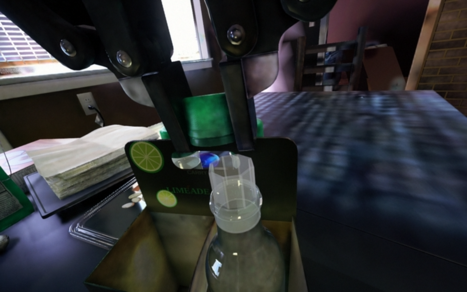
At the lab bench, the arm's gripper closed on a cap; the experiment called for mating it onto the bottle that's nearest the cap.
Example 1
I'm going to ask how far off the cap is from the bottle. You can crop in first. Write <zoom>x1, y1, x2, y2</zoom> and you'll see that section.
<zoom>160, 80, 280, 200</zoom>
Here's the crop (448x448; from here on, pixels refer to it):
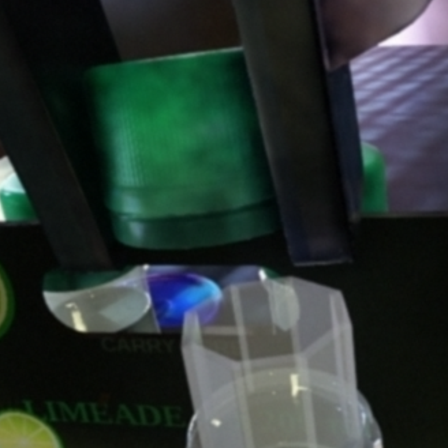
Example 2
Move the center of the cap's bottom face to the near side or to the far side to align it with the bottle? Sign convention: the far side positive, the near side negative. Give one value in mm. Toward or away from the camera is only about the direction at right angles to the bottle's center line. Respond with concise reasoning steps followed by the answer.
Lower end at (212, 218), bottle at (263, 317)
Gap along the axis ≈ 8.7 mm
Pushed straight on, it lands at (222, 277)
Its miss has a component of 45.9 px to the far side
Scale that way ≈ 3.76 px/mm
Offset = 45.9 / 3.76 = 12.2 mm
So: -12.2
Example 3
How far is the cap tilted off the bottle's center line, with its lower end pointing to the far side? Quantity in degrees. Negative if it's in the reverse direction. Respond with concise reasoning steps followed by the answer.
Lower end at (212, 218)
20 mm back along its center line: (188, 60)
If it were straight, that would be at (186, 63)
The difference has a component of 3.5 px to the far side
At about 1.33 px/mm, that's 3.5 / 1.33 = 2.6 mm
Its top leans asin(2.6 / 20) = 7° that way, so its lower end points to the near side
So: -7
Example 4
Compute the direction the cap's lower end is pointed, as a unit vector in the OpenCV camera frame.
[0.12, 0.95, 0.30]
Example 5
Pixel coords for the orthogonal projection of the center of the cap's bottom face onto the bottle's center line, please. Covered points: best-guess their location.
(254, 252)
